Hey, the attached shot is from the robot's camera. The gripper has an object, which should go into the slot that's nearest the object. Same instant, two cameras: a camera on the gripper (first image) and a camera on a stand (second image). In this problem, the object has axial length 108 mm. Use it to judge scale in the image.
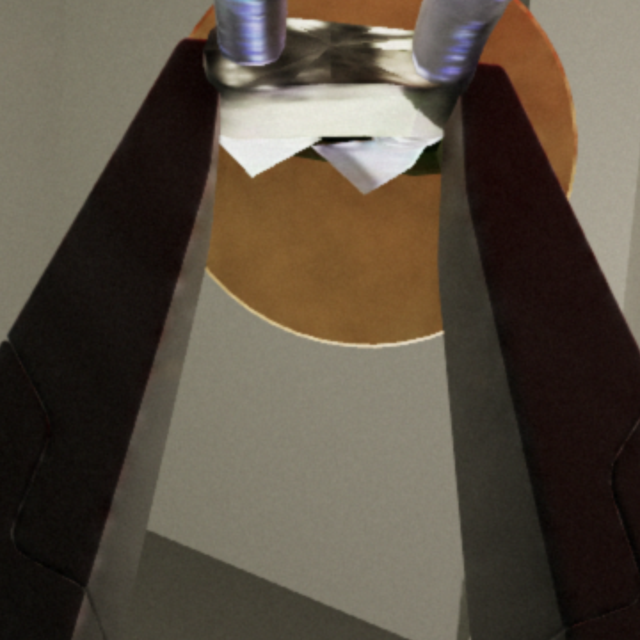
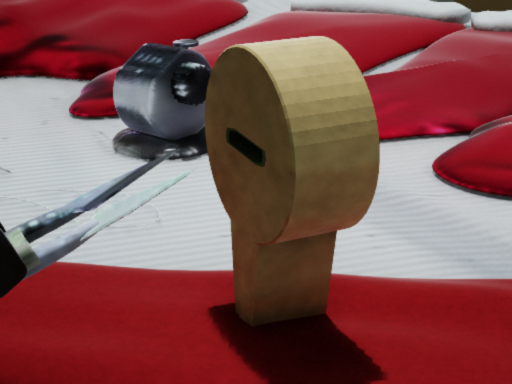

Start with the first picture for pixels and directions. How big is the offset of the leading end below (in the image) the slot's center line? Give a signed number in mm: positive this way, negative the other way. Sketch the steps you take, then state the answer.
Leading end at (308, 186), slot at (366, 146)
Gap along the axis ≈ 19.8 mm
Pushed straight in, it lands at (313, 155)
Its miss has a component of 9.0 px down in the image
Scale that way ≈ 7.23 px/mm
Offset = 9.0 / 7.23 = 1.2 mm
=> 1.2
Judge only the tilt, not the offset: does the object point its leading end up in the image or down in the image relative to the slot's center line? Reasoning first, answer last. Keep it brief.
Leading end at (308, 186)
50 mm back along its center line: (329, 98)
If it were straight, that would be at (290, 299)
The difference has a component of 193.4 px up in the image
At about 10.48 px/mm, that's 193.4 / 10.48 = 18.5 mm
Its back end leans asin(18.5 / 50) = 22° that way, so its leading end points down in the image
=> Down
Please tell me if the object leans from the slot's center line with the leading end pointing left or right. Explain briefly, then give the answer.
Leading end at (308, 186)
50 mm back along its center line: (329, 98)
If it were straight, that would be at (290, 299)
The difference has a component of 36.8 px right
At about 10.71 px/mm, that's 36.8 / 10.71 = 3.4 mm
Its back end leans asin(3.4 / 50) = 4° that way, so its leading end points left
=> Left
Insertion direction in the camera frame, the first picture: [0.06, -0.15, 0.99]
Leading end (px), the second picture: (190, 157)
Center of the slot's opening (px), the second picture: (245, 146)
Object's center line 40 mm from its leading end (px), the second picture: (56, 231)
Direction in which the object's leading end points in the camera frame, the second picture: [0.84, -0.49, 0.23]
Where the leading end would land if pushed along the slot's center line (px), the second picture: (256, 146)
